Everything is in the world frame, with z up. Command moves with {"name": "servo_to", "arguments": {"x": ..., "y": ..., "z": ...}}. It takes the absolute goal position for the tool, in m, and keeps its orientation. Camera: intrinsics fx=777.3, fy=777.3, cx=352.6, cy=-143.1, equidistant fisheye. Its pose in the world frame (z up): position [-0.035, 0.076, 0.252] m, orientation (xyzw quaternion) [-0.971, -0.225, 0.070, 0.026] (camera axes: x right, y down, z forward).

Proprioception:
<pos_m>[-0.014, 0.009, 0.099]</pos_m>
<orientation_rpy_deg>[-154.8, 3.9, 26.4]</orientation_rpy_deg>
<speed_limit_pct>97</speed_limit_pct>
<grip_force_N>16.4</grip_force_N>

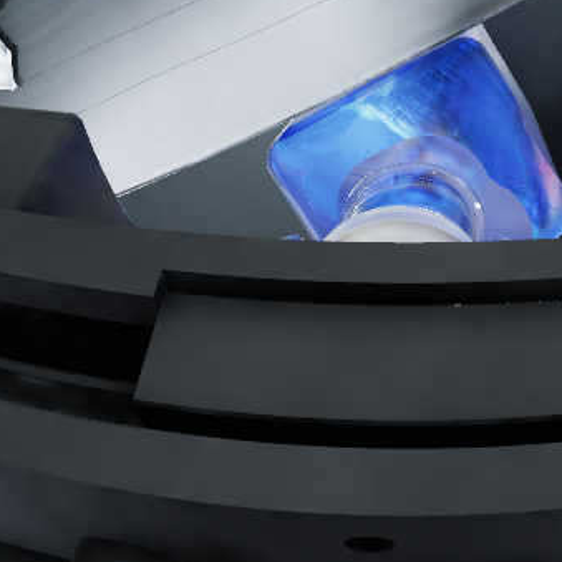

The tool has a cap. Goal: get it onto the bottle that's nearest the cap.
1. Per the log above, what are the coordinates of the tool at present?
[-0.014, 0.009, 0.099]

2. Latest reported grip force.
16.4 N
